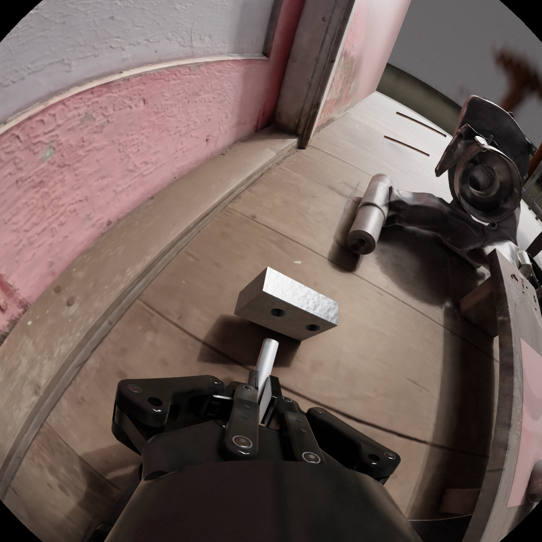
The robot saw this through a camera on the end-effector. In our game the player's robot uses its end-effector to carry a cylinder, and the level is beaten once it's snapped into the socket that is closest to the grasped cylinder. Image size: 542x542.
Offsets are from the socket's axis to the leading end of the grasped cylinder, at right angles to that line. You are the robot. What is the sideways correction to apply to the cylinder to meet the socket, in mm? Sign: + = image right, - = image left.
+1.6 mm

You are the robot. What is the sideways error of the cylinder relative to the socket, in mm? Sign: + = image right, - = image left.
-1.6 mm

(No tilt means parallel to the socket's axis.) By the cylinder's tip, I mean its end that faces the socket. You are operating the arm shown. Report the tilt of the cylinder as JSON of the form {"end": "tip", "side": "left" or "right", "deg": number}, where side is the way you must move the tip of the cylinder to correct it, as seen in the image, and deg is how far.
{"end": "tip", "side": "left", "deg": 6}
